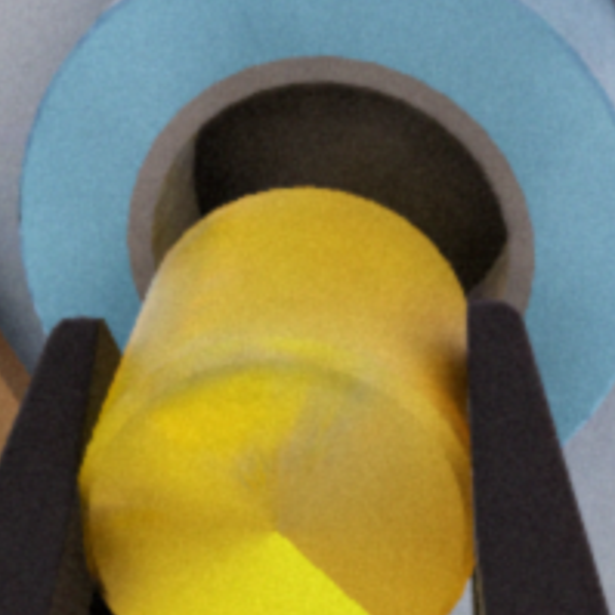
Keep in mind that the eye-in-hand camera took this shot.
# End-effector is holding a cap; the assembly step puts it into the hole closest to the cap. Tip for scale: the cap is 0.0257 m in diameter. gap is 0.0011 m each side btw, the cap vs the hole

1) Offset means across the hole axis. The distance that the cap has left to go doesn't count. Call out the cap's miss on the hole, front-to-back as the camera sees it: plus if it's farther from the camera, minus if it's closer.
+7 mm
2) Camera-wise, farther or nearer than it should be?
Farther
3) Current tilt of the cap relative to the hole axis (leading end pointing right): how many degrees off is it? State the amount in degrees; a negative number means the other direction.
-4
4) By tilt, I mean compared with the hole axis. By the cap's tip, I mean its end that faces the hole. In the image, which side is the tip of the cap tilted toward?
Left
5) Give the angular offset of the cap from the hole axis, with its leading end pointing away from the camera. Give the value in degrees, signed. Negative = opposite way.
+4
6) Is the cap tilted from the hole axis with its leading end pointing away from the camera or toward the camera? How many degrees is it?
4° away
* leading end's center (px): (307, 344)
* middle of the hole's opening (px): (329, 255)
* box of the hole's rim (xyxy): [151, 81, 509, 413]
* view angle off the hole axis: 25°
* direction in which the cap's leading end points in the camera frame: [0.01, -0.41, 0.91]
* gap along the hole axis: 0.003 m
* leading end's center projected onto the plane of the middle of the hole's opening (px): (312, 330)
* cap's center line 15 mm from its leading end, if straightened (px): (275, 438)
